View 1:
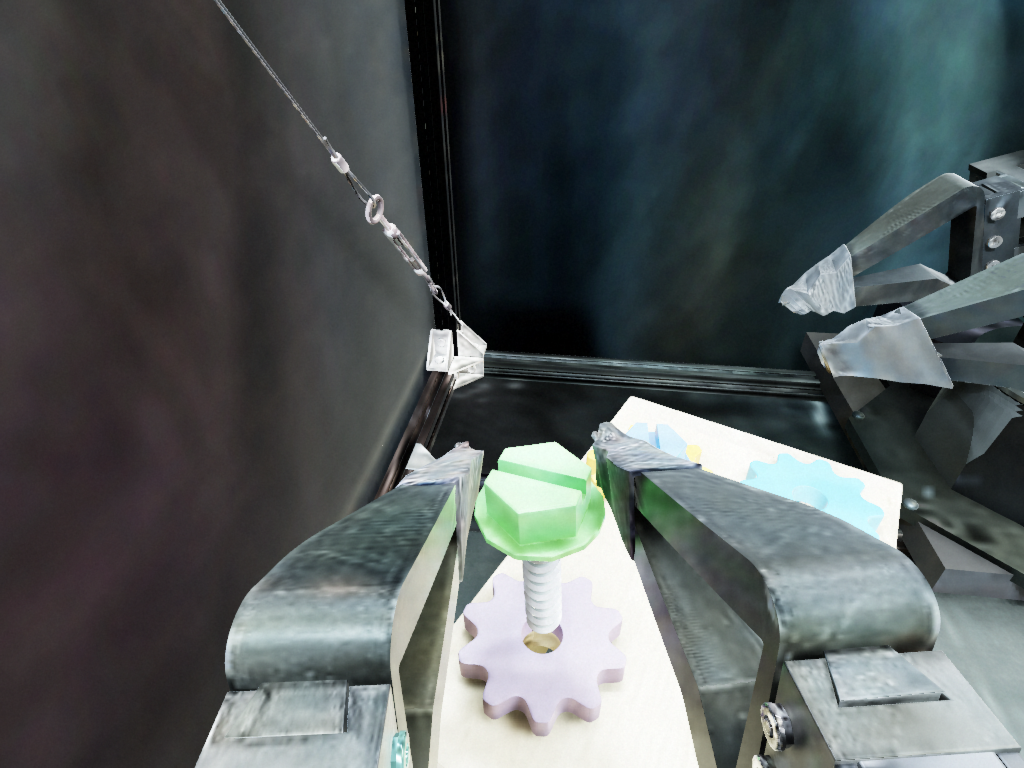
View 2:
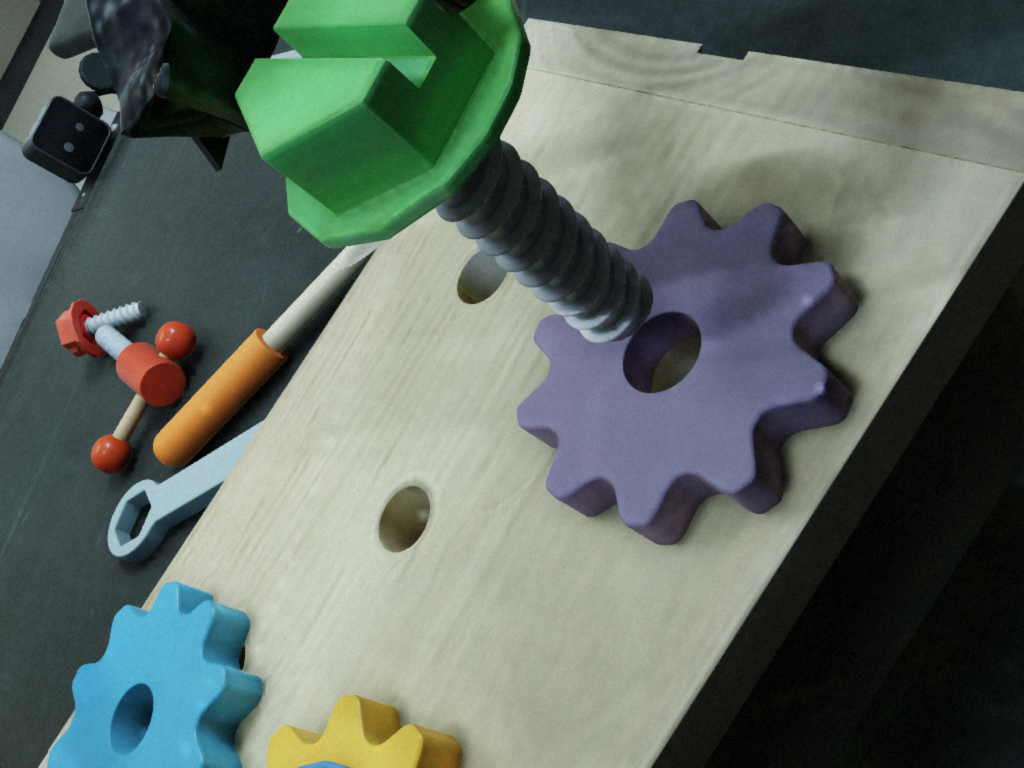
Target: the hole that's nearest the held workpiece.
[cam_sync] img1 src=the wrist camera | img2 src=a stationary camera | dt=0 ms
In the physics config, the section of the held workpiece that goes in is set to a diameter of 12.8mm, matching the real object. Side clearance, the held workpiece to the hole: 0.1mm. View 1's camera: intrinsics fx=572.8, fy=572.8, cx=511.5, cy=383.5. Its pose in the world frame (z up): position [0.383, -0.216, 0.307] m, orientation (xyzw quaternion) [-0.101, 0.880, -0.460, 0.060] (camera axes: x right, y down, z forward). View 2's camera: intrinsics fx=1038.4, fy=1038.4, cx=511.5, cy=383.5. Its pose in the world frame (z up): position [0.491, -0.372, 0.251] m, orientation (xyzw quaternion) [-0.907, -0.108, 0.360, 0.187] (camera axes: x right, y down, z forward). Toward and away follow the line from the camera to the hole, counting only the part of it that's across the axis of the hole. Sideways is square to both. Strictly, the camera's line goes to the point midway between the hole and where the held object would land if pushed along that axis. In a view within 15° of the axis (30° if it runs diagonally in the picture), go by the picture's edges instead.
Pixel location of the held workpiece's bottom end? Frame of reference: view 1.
(543,618)
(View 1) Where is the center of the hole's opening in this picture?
(542,633)
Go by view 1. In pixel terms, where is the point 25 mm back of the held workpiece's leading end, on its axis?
(541,566)
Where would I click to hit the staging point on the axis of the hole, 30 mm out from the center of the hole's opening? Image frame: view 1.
(543,574)
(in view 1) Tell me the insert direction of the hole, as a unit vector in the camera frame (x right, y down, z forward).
[0.01, 0.82, 0.57]
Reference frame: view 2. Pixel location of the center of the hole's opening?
(660,351)
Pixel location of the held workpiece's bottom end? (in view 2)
(620,307)
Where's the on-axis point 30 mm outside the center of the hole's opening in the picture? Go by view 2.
(540,249)
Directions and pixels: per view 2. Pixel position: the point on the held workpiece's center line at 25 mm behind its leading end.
(519,214)
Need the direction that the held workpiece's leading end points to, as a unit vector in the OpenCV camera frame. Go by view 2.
[0.58, 0.41, 0.70]
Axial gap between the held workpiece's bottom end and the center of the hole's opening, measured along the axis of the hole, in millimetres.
10.9 mm
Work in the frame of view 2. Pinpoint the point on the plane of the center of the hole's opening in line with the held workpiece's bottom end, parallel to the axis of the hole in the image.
(660,341)
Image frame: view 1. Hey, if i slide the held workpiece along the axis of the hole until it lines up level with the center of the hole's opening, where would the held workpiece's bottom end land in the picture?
(543,638)
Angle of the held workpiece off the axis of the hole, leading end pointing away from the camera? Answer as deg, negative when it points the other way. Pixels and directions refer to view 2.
2
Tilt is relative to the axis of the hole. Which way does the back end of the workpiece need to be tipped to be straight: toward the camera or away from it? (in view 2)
The back end needs to be tipped away from the camera.
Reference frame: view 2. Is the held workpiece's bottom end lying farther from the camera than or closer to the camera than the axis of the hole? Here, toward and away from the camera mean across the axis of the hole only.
Farther
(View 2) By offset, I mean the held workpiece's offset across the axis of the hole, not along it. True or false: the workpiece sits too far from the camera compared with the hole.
True
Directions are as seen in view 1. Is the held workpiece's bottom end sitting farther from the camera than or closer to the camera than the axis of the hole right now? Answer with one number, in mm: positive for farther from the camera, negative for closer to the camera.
-1.8
